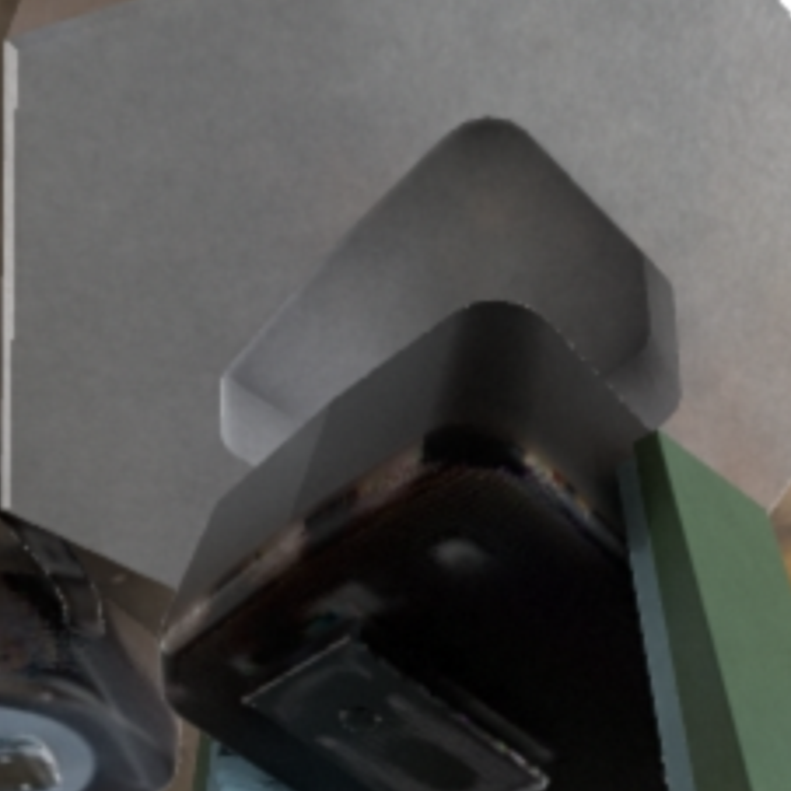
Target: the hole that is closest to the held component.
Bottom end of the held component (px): (473, 557)
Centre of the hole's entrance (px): (463, 384)
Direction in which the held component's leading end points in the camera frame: [0.16, -0.67, 0.73]
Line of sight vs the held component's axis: 48 deg
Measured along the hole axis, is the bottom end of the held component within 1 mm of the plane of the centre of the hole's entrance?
No
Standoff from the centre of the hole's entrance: 35 mm
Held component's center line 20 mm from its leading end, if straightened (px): (496, 668)
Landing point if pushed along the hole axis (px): (442, 407)
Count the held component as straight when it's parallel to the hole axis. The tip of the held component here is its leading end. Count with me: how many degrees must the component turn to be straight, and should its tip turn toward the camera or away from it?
5 degrees, toward the camera.
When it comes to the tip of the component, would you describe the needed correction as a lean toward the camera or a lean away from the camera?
Toward
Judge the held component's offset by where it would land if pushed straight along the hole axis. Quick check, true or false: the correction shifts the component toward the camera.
True
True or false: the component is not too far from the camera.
False
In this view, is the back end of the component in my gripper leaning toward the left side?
Yes
